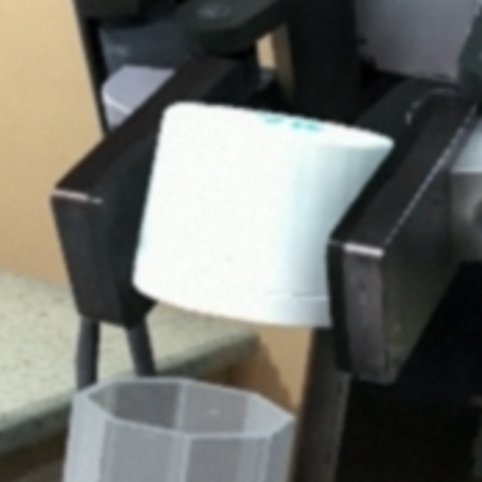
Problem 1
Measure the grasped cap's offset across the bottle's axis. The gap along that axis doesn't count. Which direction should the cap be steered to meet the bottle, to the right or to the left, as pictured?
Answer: It should be steered to the left.

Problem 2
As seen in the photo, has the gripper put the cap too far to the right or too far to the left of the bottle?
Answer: It has put it too far to the right.

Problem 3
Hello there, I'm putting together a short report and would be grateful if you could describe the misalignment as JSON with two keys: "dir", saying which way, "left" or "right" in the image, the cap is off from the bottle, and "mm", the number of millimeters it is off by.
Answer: {"dir": "right", "mm": 7.1}

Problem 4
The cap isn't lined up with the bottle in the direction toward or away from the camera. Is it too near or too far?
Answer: Too far
